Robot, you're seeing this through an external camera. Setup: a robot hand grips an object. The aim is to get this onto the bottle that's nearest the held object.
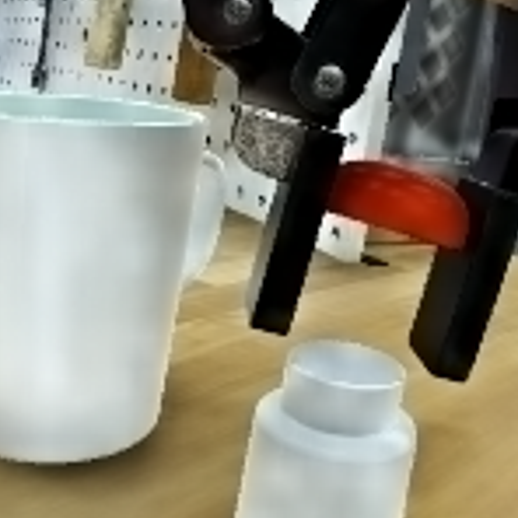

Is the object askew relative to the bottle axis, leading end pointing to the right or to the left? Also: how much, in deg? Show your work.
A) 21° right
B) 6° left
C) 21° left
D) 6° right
Leading end at (387, 229)
10 mm back along its center line: (401, 179)
If it were straight, that would be at (396, 178)
The difference has a component of 5.7 px to the right
At about 5.3 px/mm, that's 5.7 / 5.3 = 1.1 mm
Its top leans asin(1.1 / 10) = 6° that way, so its leading end points to the left
=> B
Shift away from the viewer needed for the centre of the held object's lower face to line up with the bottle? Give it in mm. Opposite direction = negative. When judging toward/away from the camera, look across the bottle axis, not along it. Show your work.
Leading end at (387, 229), bottle at (347, 361)
Gap along the axis ≈ 22.4 mm
Pushed straight on, it lands at (367, 338)
Its miss has a component of 25.7 px away from the viewer
Scale that way ≈ 1.77 px/mm
Offset = 25.7 / 1.77 = 14.5 mm
=> -14.5
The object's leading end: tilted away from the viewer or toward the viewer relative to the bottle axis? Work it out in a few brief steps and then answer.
If it were straight, the object would be seen about 79° from end-on
It's seen about 89° from end-on
Its top leans 89 - 79 = 10° away from the viewer, so its leading end points toward the viewer
=> Toward
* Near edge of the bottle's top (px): (342, 383)
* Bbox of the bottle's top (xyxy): [288, 339, 406, 386]
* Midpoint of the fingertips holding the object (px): (354, 338)
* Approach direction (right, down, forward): [-0.16, 0.92, 0.37]
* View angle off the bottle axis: 69°
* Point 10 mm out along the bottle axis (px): (357, 309)
